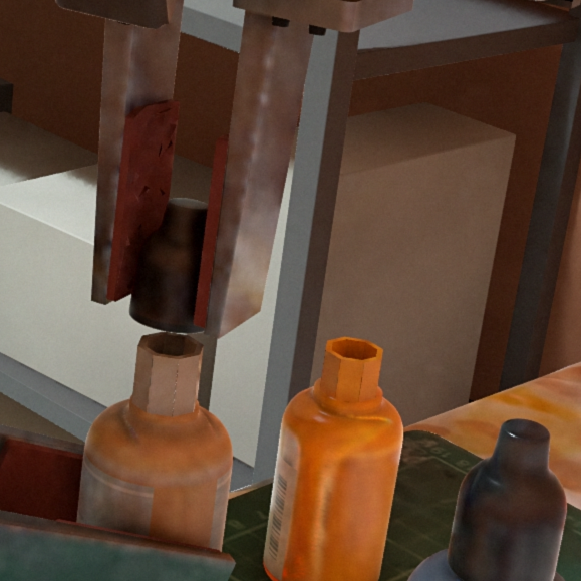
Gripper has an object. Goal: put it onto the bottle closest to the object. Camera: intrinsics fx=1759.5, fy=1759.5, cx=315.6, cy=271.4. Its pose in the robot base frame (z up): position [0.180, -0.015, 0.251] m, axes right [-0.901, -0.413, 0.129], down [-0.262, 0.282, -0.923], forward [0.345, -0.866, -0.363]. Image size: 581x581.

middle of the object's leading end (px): (171, 319)
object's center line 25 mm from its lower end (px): (187, 212)
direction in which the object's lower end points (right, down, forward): [-0.17, 0.95, 0.28]
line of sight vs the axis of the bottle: 65.8°
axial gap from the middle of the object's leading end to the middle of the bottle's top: 5 mm
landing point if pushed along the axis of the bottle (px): (169, 339)
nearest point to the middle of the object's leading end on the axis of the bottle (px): (172, 325)

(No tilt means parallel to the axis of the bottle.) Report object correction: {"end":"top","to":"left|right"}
{"end":"top","to":"left"}

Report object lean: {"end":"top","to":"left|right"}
{"end":"top","to":"right"}

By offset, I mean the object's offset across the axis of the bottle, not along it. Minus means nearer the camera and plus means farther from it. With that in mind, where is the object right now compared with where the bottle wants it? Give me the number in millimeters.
+3 mm

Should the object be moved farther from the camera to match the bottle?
No

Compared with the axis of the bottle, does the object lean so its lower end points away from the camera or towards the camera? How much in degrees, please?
towards, 5.0°

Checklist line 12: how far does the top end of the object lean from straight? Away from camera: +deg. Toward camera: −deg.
5.0°

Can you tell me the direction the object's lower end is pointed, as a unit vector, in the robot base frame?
[0.00, 0.10, -1.00]

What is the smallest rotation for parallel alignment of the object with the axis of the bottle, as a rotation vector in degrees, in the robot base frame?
[-6, 0, 0]

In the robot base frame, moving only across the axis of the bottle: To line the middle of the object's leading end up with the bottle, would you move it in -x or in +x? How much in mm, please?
-x, 2 mm
